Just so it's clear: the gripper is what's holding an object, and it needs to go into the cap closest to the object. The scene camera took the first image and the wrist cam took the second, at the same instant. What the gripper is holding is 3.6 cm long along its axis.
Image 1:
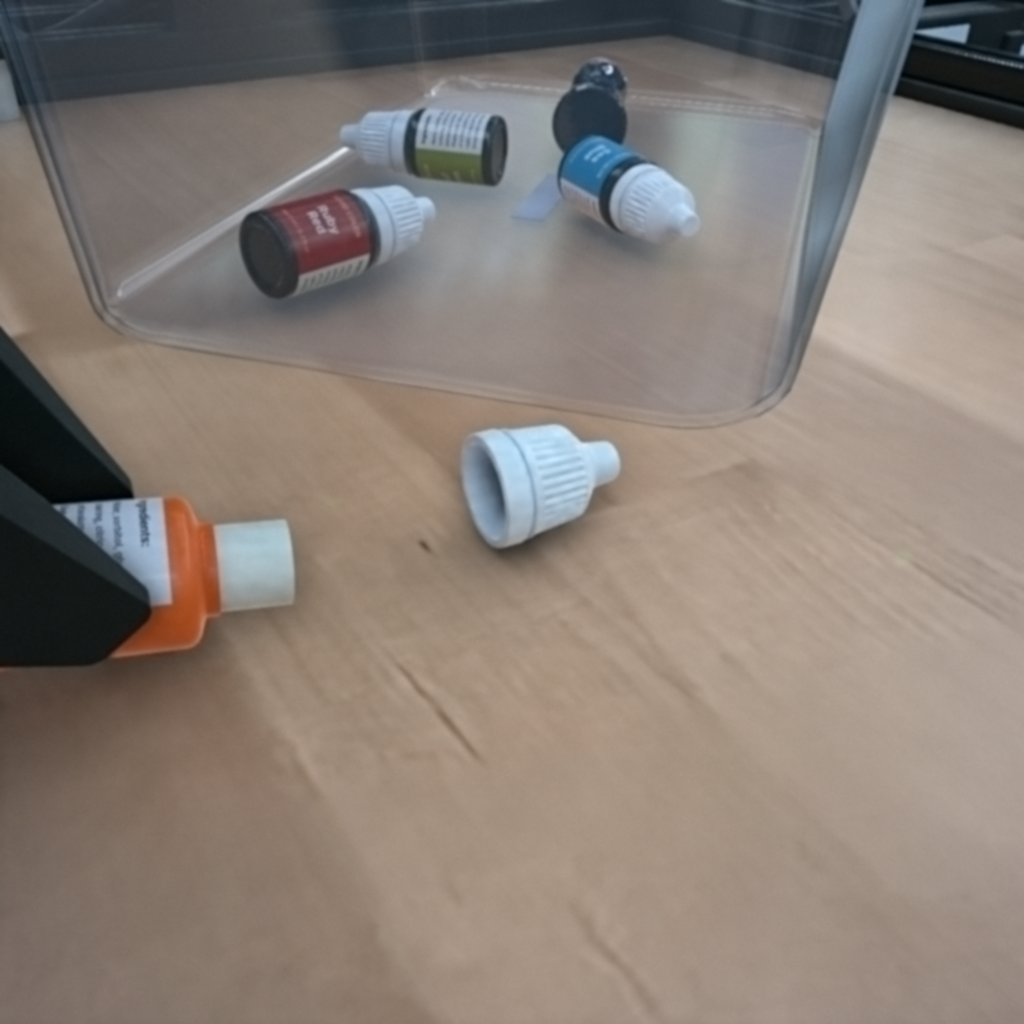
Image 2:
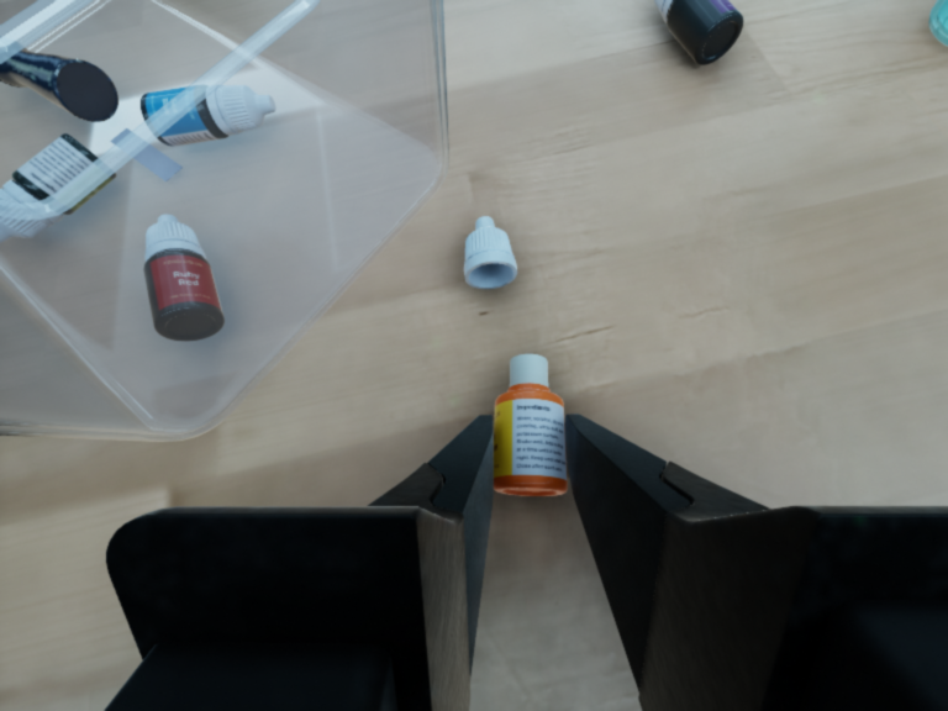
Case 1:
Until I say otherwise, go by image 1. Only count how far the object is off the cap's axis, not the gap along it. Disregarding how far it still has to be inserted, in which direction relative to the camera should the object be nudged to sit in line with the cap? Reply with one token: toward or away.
away
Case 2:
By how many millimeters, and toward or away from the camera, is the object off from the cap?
8 mm toward the camera.
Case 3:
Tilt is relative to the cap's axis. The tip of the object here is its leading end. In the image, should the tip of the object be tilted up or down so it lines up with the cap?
up
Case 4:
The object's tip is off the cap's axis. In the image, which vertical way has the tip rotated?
Down
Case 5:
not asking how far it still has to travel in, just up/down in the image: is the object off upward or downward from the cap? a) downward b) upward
a
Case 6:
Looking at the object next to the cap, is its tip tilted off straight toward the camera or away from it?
Its tip is tilted off toward the camera.
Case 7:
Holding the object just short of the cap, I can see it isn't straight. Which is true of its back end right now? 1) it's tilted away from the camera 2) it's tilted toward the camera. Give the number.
1
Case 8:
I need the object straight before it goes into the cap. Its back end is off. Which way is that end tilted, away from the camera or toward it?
Away from the camera.
